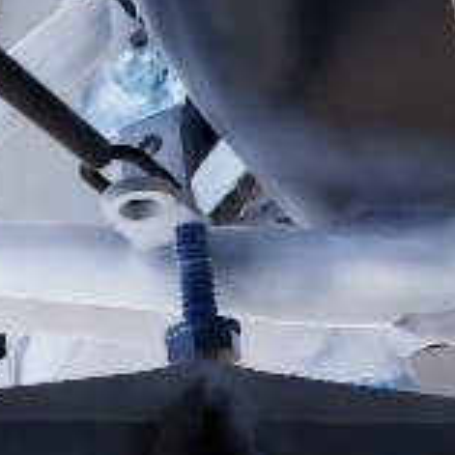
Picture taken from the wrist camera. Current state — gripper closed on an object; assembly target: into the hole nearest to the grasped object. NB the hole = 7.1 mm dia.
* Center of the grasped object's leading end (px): [190, 229]
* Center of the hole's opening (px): [141, 209]
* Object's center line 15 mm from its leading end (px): [200, 317]
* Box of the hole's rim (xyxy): [118, 198, 163, 220]
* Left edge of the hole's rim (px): [118, 211]
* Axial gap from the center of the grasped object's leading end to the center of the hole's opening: 2.3 mm
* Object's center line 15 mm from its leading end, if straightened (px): [200, 317]
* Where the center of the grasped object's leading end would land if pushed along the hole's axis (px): [189, 217]
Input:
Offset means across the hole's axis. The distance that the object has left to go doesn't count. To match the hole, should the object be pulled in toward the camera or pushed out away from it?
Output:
Pulled in
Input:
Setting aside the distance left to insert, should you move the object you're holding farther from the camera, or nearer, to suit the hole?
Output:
Nearer
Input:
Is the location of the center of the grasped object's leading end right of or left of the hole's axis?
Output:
Right
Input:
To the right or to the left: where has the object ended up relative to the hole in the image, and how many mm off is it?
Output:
To the right, 7.8 mm
